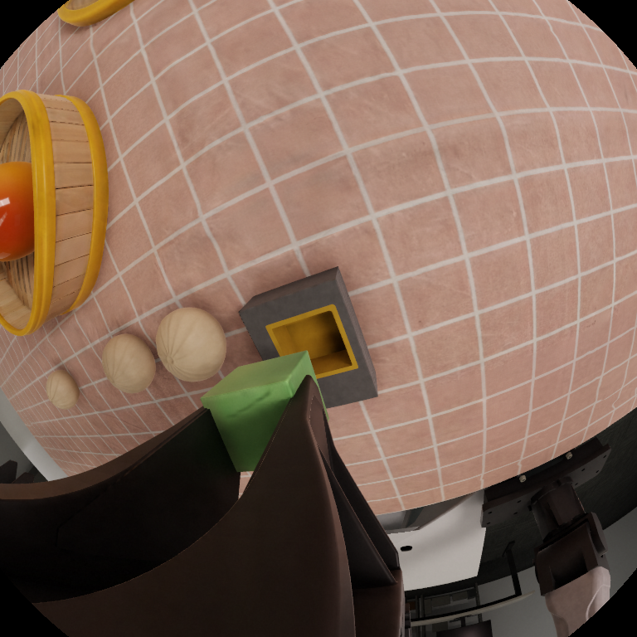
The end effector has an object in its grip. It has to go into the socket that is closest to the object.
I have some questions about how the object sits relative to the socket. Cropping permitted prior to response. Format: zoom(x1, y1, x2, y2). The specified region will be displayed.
zoom(170, 270, 430, 530)
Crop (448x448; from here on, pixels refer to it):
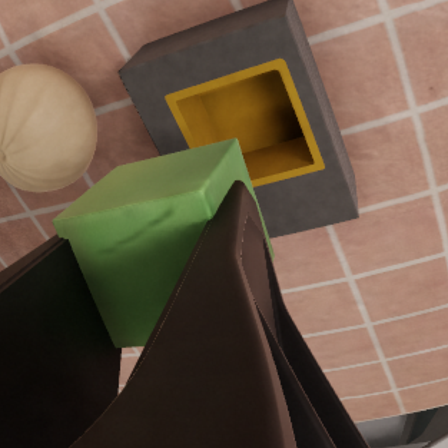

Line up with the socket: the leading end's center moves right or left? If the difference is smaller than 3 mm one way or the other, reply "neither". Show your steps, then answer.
Leading end at [195, 212], socket at [245, 133]
Gap along the axis ≈ 38.1 mm
Pushed straight in, it lands at [220, 139]
Its miss has a component of 22.2 px left
Scale that way ≈ 3.08 px/mm
Offset = 22.2 / 3.08 = 7.2 mm
So: Right

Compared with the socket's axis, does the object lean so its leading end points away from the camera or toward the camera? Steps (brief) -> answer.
If it were straight, the object would be seen about 42° from end-on
It's seen about 30° from end-on
Its back end leans 42 - 30 = 12° toward the camera, so its leading end points away from the camera
So: Away

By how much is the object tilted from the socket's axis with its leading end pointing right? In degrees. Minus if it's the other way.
4

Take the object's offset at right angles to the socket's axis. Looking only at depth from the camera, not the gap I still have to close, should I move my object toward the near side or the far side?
Toward the near side.

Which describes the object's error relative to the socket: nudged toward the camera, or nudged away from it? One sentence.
It's nudged away from the camera.

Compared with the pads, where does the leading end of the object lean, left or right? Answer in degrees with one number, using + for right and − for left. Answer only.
0

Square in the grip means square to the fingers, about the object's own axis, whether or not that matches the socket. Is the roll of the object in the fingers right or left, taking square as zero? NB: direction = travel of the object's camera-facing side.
Left
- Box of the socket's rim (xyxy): [174, 68, 315, 188]
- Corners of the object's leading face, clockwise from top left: [116, 165], [237, 136], [275, 255], [160, 274]
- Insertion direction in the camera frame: [0.11, -0.40, 0.91]
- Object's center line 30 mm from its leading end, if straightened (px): [165, 297]
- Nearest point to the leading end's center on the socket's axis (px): [226, 206]
